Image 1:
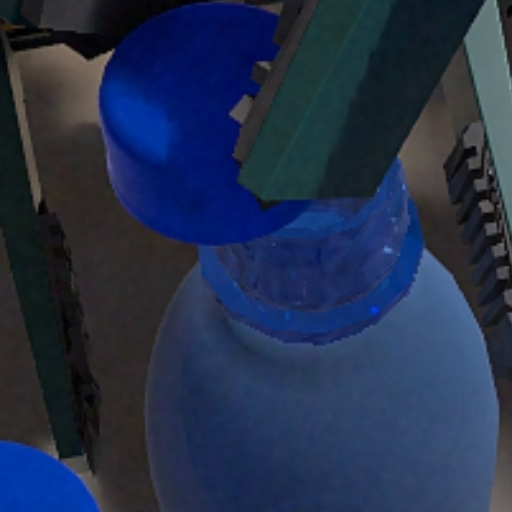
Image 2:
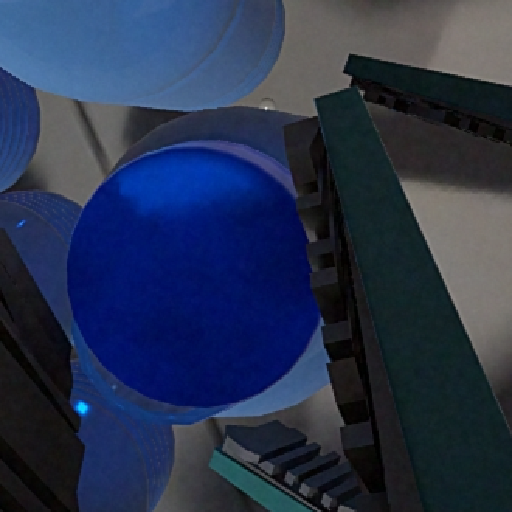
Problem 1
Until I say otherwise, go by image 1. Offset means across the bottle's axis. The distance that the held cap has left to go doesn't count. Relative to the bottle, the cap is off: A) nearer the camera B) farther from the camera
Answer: B

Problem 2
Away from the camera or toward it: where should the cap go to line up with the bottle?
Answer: Toward it

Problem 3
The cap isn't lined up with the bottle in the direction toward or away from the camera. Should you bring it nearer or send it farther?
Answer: Nearer

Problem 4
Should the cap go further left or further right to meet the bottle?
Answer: right
